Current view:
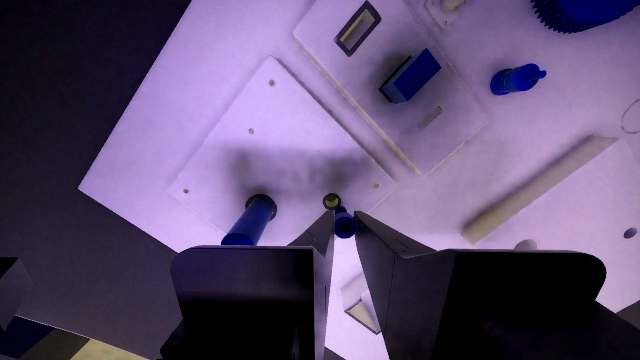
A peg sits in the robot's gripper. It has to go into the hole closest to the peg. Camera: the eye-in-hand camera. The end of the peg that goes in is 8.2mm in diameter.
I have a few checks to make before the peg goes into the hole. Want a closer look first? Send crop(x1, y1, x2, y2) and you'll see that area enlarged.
crop(280, 180, 380, 280)
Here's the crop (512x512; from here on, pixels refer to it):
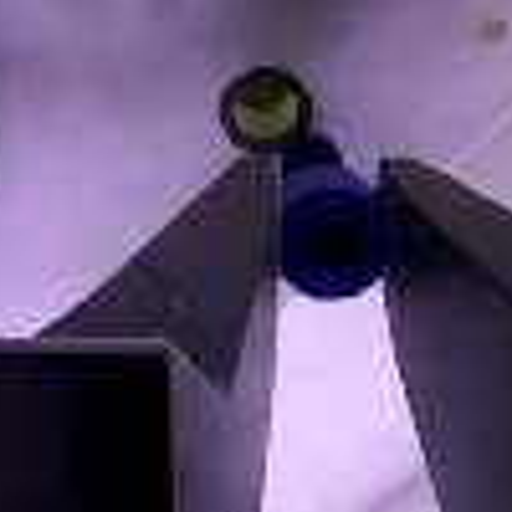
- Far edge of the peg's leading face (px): (316,189)
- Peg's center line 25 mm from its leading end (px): (329,233)
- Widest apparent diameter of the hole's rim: 66 px
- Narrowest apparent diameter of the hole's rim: 59 px
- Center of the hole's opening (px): (265,111)
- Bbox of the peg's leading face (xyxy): [279, 131, 340, 189]
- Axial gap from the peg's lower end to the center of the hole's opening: 1.4 mm
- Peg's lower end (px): (309,160)
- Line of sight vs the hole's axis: 25°
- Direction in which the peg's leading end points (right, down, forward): [0.02, -0.15, 0.99]

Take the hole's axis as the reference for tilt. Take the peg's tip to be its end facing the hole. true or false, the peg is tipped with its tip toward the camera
false

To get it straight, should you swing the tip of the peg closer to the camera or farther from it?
closer

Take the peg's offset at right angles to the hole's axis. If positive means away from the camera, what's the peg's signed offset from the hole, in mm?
+7.7 mm

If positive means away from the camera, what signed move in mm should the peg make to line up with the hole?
-7.7 mm
